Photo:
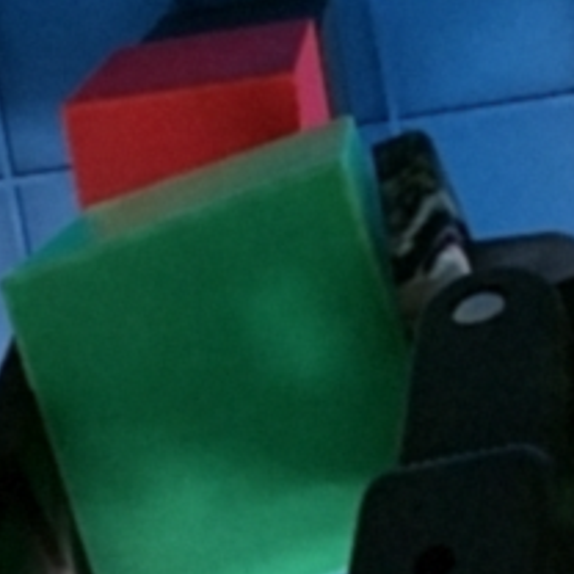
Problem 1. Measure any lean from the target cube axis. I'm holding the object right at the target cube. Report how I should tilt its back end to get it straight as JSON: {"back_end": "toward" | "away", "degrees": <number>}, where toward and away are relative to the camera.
{"back_end": "away", "degrees": 10}
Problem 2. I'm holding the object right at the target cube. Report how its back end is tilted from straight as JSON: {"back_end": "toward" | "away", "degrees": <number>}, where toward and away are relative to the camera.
{"back_end": "toward", "degrees": 10}
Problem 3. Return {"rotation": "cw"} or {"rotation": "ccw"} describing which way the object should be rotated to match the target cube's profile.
{"rotation": "cw"}
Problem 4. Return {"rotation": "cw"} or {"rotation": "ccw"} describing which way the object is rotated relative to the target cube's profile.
{"rotation": "ccw"}
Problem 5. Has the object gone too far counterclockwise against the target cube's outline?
Yes
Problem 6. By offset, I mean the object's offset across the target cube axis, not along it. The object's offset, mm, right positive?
12.6 mm
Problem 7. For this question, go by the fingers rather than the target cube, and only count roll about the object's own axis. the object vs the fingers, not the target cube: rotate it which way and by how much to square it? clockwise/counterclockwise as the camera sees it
counterclockwise, 2°
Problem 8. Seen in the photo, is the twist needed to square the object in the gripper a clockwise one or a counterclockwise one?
It's a counterclockwise twist.
